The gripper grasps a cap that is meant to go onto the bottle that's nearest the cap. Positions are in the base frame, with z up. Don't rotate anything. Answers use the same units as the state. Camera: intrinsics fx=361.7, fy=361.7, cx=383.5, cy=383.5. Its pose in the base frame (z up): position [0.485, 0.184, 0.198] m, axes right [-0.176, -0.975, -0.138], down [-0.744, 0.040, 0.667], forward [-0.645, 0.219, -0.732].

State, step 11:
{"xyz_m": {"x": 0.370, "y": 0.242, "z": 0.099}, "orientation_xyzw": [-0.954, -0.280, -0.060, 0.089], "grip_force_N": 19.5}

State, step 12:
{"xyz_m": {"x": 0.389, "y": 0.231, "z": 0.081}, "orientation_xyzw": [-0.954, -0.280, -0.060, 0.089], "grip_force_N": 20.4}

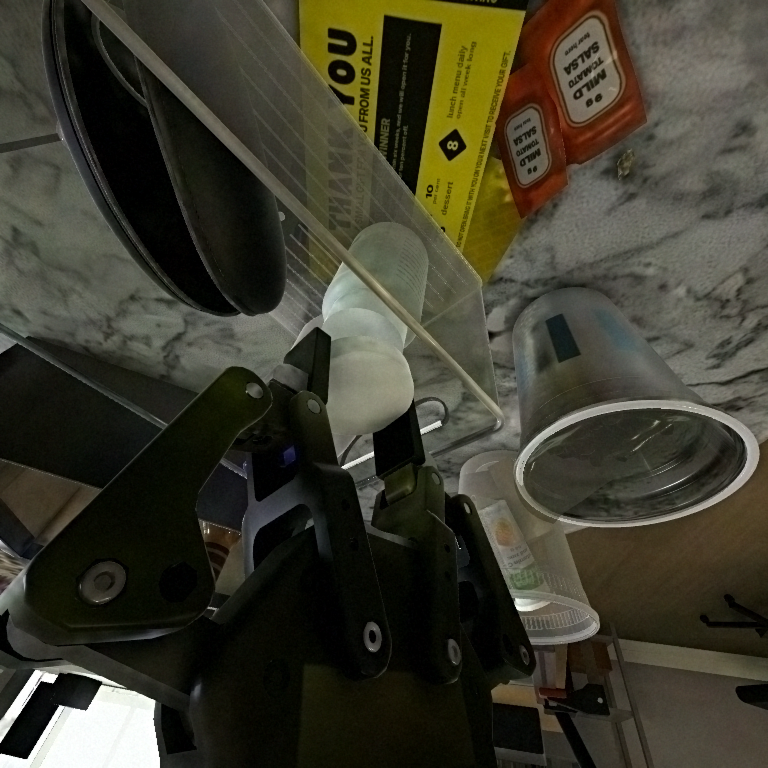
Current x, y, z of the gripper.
{"x": 0.389, "y": 0.231, "z": 0.081}

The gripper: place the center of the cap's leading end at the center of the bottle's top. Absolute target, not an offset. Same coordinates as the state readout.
{"x": 0.389, "y": 0.234, "z": 0.055}

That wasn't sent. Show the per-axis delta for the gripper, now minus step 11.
{"x": 0.019, "y": -0.011, "z": -0.018}
